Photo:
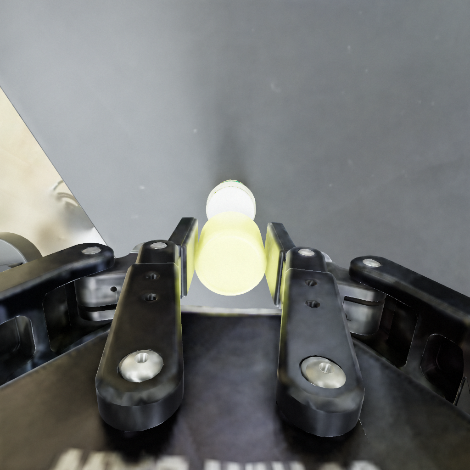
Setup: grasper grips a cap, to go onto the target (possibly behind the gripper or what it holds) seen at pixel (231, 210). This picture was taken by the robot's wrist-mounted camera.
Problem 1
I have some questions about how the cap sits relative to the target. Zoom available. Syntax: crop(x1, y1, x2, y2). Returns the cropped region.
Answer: crop(150, 160, 310, 320)
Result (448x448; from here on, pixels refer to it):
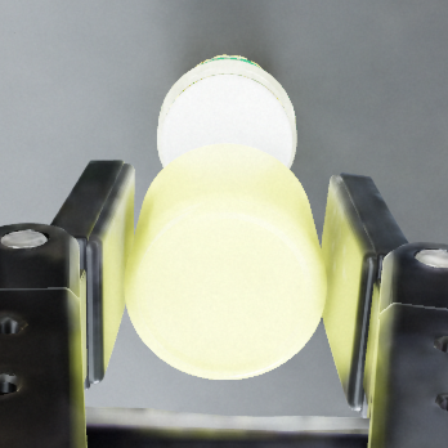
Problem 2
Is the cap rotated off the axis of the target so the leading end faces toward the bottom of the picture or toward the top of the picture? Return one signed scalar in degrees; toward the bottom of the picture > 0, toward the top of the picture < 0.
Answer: -8
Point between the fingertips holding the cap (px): (227, 224)
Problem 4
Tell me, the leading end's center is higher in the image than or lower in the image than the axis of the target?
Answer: Lower
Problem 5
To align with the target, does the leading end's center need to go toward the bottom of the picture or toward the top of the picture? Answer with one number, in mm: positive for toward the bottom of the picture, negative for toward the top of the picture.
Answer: -14
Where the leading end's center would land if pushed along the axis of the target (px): (226, 215)
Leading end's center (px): (226, 226)
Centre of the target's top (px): (227, 142)
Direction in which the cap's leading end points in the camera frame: [-0.01, -0.33, 0.95]
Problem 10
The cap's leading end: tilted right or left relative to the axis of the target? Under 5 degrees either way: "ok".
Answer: ok
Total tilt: 8 degrees
